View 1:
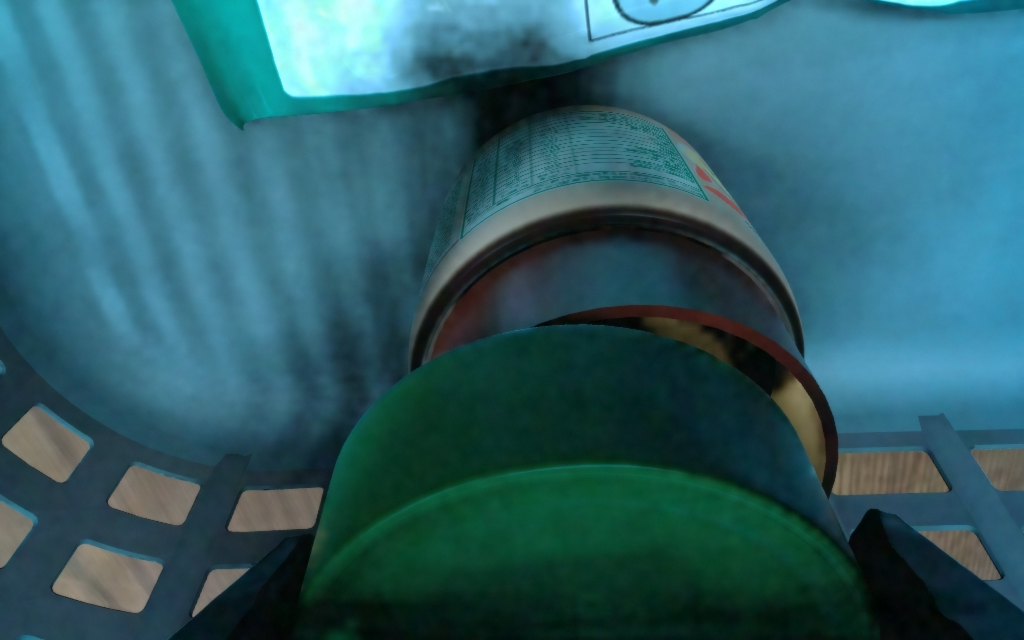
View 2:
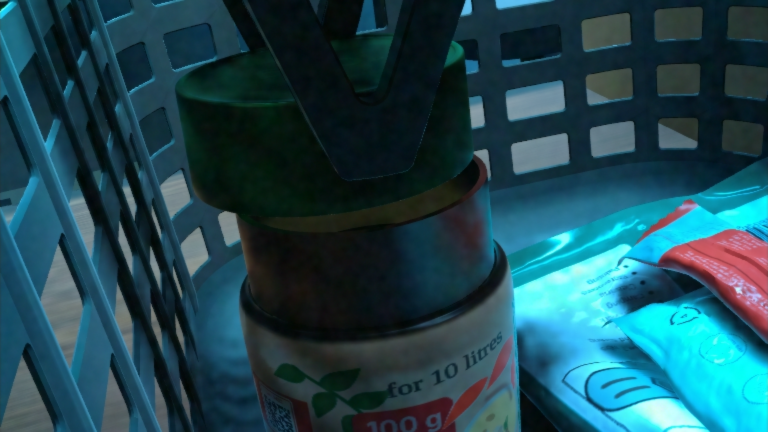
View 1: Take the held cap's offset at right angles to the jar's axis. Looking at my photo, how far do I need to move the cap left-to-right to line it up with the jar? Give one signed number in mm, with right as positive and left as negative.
+8.4 mm
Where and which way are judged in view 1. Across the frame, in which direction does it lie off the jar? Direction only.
left
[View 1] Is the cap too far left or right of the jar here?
left
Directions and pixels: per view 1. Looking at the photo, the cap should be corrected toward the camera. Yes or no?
Yes
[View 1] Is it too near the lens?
No
